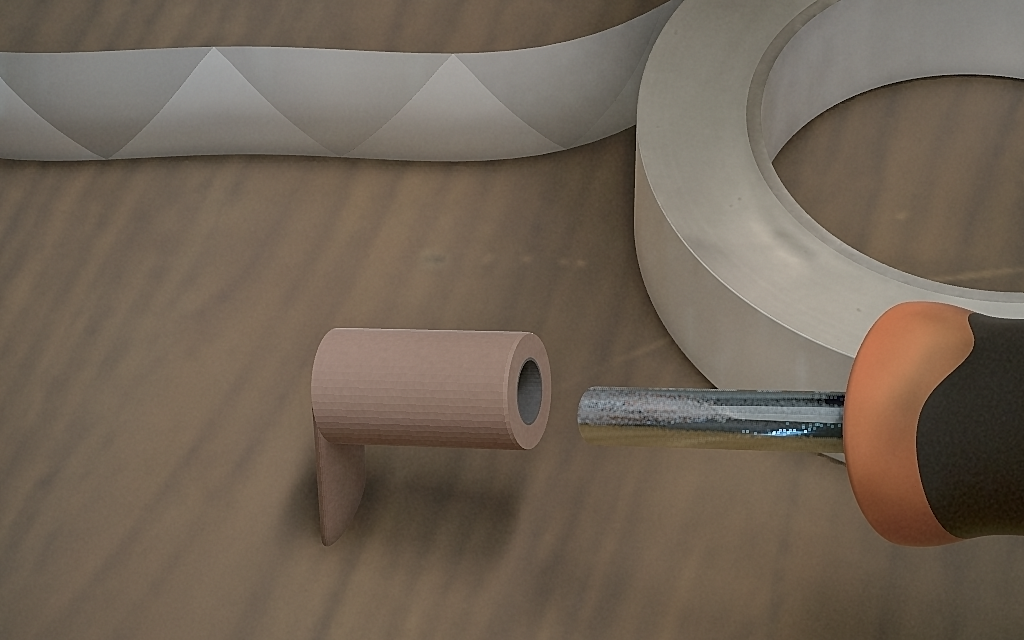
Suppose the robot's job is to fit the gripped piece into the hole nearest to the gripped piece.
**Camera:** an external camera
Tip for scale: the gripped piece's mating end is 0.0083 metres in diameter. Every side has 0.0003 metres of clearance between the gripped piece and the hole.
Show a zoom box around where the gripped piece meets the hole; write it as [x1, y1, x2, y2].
[390, 240, 770, 620]
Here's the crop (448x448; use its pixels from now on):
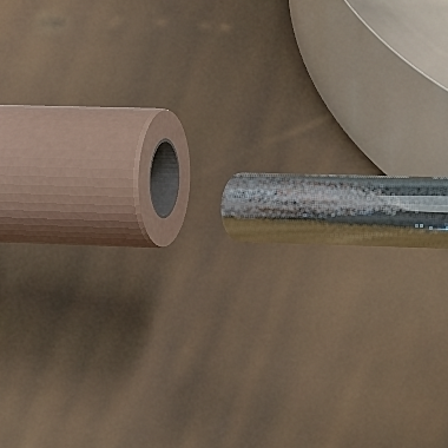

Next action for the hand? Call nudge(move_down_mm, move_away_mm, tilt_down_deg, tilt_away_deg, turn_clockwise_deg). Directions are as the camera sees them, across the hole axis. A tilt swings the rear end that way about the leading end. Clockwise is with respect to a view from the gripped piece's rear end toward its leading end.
nudge(-3.2, 5.7, 0, 13, 0)
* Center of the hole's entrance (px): (164, 178)
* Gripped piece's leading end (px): (239, 207)
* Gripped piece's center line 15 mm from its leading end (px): (344, 209)
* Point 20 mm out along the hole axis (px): (317, 182)
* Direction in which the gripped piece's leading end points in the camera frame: [-0.81, 0.00, 0.58]
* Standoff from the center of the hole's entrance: 12.2 mm
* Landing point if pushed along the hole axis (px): (146, 204)
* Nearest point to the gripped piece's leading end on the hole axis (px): (257, 181)
